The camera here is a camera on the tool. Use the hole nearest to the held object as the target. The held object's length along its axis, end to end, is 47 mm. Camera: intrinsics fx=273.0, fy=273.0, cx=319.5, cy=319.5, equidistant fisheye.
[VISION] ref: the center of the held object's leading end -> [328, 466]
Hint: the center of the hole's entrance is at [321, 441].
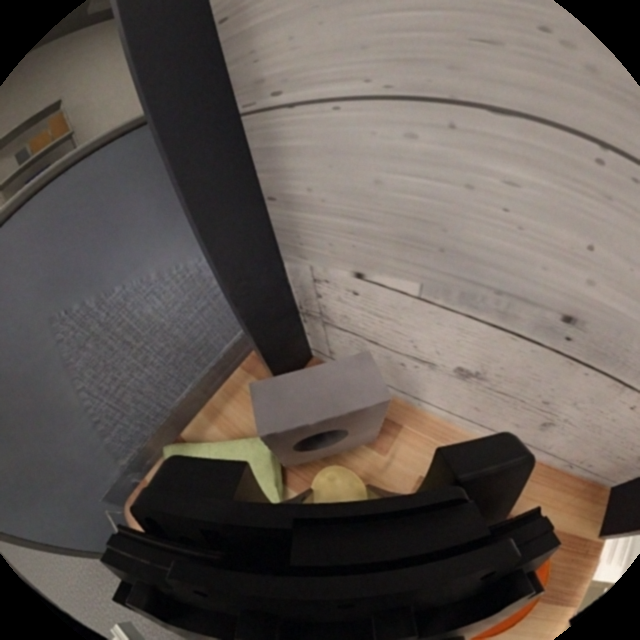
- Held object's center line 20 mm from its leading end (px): [338, 497]
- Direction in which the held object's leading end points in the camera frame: [-0.29, -0.77, 0.57]
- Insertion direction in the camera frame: [-0.28, -0.70, 0.66]
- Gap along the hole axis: 18 mm
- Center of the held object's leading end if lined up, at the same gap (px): [329, 467]
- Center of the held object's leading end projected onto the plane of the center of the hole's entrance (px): [320, 440]

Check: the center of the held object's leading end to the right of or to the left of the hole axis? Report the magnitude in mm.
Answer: 0 mm

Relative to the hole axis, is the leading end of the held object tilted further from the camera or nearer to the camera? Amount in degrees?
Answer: Nearer, 6°

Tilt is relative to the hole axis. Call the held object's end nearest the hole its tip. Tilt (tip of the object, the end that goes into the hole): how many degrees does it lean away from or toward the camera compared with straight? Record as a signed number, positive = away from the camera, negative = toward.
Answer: -6°

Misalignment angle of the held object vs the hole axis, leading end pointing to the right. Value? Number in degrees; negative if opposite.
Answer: 0

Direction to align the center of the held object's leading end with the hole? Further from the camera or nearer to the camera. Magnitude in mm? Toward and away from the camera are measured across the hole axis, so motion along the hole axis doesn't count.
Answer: Further, 3 mm
